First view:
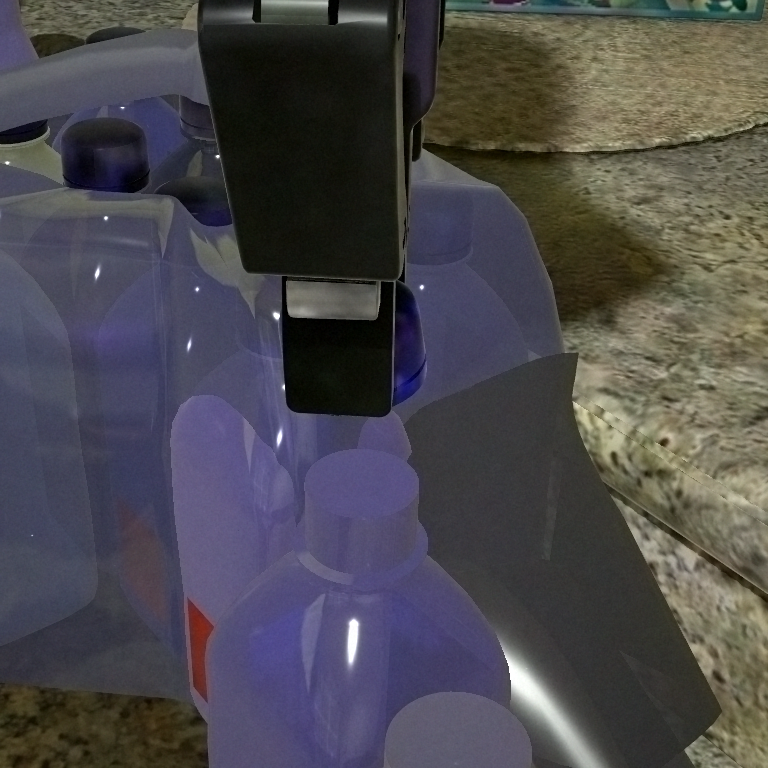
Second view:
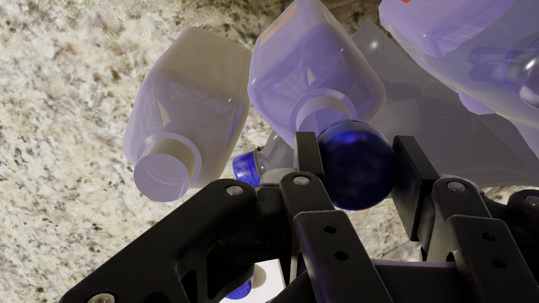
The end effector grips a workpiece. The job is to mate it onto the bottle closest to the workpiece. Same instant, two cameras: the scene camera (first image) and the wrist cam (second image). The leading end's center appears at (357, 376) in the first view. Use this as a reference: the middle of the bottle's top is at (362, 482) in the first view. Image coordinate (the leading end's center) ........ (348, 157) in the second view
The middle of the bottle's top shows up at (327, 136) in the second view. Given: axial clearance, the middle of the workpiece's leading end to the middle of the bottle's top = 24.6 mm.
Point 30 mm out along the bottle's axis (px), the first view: (366, 369)
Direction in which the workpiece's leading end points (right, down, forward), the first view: [0.11, 0.83, 0.54]
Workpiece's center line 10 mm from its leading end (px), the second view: (352, 166)
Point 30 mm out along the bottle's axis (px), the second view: (335, 168)
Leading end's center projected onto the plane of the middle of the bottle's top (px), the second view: (340, 131)
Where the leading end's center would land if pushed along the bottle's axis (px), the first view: (354, 467)

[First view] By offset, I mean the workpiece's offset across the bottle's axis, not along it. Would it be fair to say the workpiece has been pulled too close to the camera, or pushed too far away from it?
pushed

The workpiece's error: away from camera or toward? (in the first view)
Away from the camera.

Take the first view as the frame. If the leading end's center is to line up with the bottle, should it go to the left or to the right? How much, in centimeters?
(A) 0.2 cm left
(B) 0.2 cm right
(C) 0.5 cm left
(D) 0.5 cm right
B

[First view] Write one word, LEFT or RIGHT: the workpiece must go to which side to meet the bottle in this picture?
RIGHT

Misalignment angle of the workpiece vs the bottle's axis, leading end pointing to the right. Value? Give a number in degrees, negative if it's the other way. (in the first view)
+8

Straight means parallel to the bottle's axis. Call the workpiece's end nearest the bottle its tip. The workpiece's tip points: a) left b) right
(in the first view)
b
